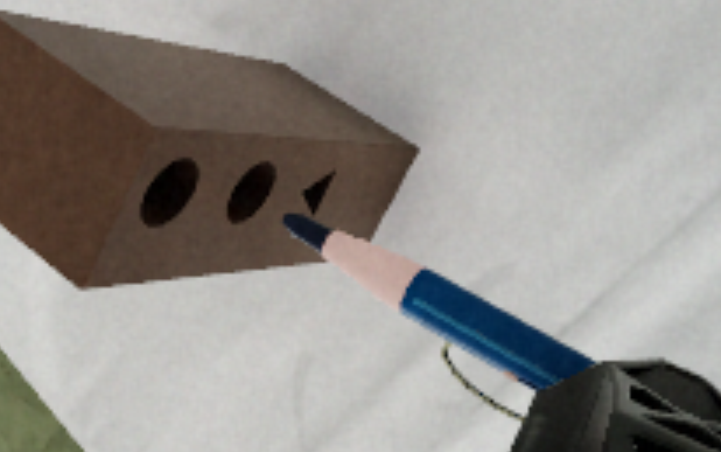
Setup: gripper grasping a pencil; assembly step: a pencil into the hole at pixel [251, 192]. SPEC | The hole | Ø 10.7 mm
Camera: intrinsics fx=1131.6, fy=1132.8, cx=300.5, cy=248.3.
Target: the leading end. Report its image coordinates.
(283, 216)

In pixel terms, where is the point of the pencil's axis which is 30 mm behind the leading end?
(470, 322)

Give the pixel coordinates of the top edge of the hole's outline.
(272, 163)

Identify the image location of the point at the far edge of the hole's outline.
(264, 202)

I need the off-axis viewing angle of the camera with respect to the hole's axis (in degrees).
62.5 degrees

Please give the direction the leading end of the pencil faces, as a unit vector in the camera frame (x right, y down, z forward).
[-0.80, -0.46, 0.38]

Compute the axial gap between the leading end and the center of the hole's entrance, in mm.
10.5 mm

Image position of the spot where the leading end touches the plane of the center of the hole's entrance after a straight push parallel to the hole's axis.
(229, 178)

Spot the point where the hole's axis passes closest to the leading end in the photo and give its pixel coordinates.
(304, 229)

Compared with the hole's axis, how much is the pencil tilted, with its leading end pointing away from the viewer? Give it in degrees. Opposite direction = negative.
-1.8

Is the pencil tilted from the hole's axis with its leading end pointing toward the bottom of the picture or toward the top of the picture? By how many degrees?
Down, 5.0 degrees

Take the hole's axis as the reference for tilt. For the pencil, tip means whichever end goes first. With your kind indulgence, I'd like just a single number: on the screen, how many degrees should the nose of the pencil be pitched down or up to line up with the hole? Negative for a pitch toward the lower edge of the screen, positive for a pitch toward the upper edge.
+5.0°

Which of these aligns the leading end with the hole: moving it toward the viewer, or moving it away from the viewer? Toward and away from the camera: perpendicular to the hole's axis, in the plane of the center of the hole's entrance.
Away

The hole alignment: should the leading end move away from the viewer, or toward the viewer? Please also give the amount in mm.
Away, 8.1 mm
